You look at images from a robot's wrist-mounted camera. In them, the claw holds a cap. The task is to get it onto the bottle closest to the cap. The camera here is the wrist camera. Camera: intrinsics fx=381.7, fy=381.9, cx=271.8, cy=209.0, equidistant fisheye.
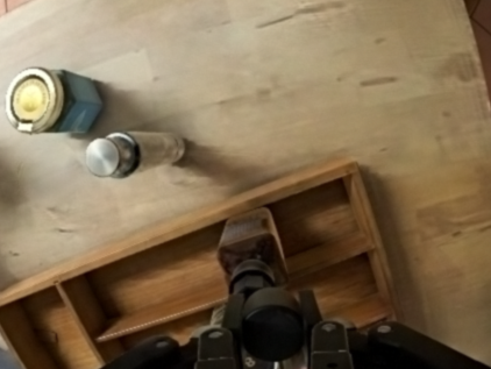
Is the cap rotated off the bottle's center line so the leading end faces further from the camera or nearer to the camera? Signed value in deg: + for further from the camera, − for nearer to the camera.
0

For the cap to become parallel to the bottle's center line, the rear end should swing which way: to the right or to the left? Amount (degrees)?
1° right

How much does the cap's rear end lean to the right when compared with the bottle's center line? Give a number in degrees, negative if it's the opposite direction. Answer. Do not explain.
-1

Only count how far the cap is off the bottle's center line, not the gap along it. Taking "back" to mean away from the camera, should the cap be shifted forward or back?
back
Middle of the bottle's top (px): x=252, y=305
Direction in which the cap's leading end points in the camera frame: [-0.03, -0.18, 0.98]
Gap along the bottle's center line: 17 mm
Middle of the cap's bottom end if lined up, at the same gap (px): x=252, y=321
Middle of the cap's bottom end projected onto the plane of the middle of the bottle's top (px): x=270, y=298
